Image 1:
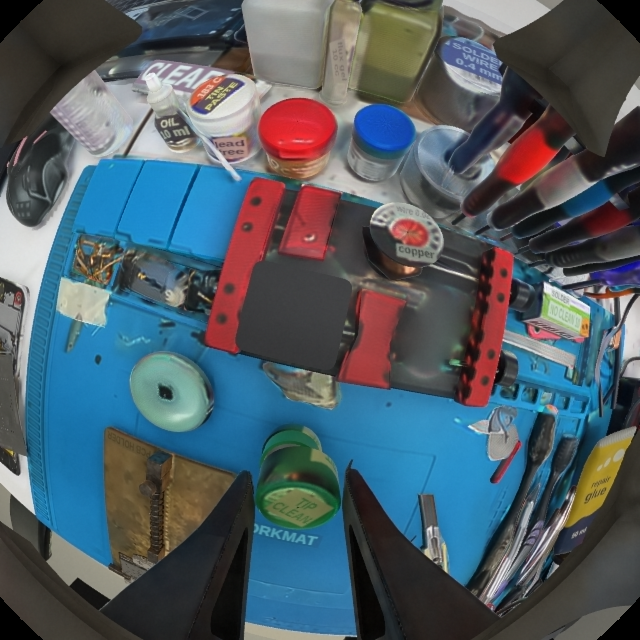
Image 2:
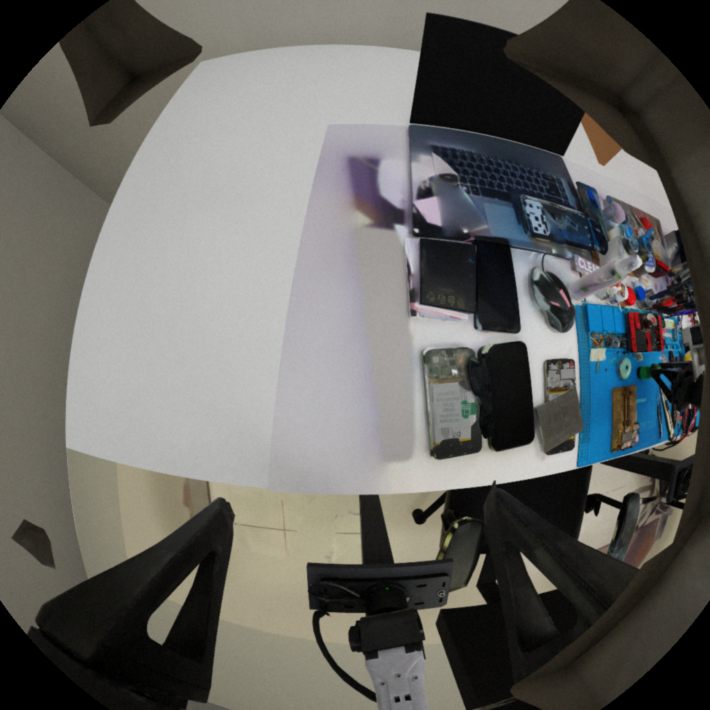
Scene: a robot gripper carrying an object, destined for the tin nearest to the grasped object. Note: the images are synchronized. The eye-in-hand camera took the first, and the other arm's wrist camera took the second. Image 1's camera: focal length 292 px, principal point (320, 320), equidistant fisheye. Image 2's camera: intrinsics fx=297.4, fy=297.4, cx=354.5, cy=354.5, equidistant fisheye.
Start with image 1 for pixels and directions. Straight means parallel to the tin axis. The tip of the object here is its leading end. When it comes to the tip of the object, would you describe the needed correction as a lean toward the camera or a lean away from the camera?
Away

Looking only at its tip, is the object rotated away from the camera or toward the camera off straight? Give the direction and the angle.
Toward the camera, 15.6°

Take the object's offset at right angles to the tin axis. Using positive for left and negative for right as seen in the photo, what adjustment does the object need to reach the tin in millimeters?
+4 mm

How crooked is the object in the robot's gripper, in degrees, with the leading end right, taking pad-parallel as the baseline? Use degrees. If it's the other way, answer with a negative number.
-0.3

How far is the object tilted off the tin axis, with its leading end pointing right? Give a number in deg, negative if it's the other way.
-1.5

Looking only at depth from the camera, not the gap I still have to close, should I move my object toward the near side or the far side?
Toward the far side.

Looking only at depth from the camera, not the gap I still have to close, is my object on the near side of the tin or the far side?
It's on the near side.

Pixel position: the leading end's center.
(298, 475)

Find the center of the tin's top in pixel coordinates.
(290, 468)

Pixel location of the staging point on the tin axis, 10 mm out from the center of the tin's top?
(289, 479)

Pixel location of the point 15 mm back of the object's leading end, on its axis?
(298, 503)

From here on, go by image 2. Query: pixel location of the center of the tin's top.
(648, 372)

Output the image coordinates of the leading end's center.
(652, 370)

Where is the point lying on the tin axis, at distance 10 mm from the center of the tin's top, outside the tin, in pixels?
(651, 372)

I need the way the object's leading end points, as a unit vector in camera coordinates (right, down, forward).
[-0.07, -0.16, 0.98]

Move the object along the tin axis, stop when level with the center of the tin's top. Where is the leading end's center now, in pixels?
(648, 370)

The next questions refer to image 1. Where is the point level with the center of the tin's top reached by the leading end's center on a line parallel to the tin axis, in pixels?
(299, 465)
